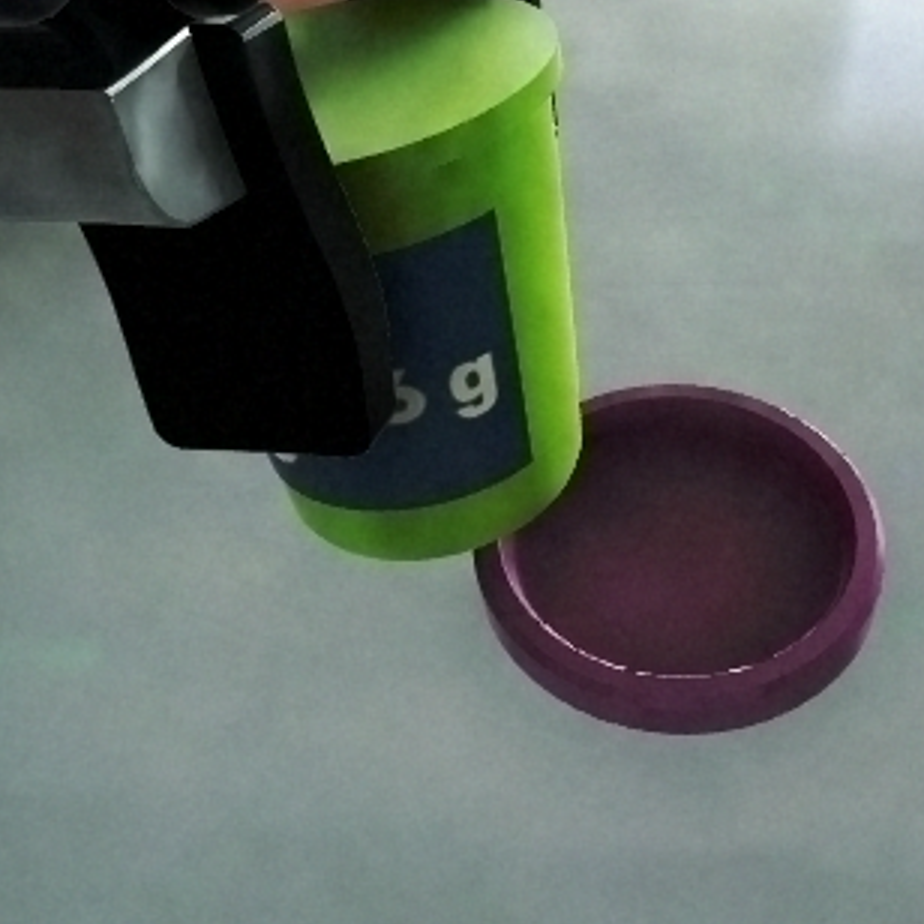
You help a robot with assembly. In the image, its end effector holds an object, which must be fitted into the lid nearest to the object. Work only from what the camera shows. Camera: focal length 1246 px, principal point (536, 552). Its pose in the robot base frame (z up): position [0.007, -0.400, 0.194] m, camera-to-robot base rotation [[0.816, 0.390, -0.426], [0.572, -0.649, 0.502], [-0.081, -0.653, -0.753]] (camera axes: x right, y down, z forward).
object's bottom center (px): (436, 461)
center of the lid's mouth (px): (675, 523)
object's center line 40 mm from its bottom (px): (352, 140)
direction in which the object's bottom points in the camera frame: [0.16, 0.76, 0.64]
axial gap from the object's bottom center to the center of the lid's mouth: 5 mm
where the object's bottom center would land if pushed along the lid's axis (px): (442, 489)
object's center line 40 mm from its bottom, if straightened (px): (377, 166)
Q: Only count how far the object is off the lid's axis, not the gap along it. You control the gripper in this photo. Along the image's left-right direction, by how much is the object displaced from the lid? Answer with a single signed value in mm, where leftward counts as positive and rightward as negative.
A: +27 mm
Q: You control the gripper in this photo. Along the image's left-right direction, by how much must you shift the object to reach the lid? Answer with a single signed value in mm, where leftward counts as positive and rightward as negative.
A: -27 mm
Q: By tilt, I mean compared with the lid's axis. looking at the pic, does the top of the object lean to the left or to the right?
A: left
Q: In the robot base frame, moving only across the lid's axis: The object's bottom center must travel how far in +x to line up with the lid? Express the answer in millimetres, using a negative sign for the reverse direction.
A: 27
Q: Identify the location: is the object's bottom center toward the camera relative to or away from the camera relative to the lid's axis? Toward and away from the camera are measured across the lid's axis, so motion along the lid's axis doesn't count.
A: away
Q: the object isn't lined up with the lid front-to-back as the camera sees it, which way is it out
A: back, away from the camera
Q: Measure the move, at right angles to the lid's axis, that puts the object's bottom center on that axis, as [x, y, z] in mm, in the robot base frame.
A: [27.3, 9.8, 0.0]
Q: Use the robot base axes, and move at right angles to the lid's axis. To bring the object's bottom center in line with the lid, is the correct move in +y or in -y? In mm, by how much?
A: +y, 10 mm
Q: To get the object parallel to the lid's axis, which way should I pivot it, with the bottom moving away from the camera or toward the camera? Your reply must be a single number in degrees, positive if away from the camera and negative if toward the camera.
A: 9
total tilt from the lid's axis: 10°
